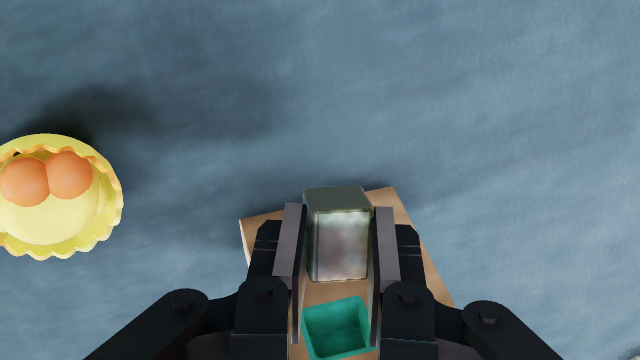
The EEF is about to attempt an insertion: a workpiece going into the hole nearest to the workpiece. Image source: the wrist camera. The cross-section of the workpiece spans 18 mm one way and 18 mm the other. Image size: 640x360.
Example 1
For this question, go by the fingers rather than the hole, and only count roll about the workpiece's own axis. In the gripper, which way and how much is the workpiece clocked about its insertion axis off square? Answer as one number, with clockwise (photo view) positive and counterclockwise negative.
-12.2°
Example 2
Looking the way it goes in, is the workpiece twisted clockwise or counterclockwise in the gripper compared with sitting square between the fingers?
It's twisted counterclockwise in the gripper.
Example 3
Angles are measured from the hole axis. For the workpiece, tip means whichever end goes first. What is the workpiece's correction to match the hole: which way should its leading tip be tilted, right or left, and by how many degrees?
Right, 4.4 degrees
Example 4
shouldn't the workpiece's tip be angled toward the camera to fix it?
no
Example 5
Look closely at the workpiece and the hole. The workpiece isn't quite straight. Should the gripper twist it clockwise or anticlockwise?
anticlockwise
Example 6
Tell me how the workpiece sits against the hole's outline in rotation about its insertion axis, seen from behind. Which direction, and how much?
Clockwise, 4.8 degrees
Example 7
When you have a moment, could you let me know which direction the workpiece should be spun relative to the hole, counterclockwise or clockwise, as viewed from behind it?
Counterclockwise
